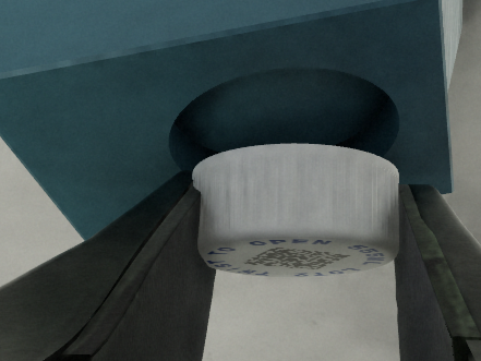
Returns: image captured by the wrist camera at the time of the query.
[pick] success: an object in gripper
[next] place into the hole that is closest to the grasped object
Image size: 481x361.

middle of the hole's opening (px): [285, 138]
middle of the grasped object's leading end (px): [296, 175]
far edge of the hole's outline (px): [293, 194]
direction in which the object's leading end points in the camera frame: [-0.01, -0.94, 0.34]
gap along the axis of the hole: 6.6 mm
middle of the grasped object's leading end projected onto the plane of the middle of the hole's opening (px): [291, 138]

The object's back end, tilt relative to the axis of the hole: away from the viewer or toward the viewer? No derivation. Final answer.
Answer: away

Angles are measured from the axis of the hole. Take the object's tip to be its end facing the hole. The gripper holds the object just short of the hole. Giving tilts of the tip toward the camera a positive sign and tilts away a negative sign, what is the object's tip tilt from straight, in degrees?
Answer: +14°

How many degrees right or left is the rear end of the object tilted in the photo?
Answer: 7° left.

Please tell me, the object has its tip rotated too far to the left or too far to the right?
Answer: Too far to the right.
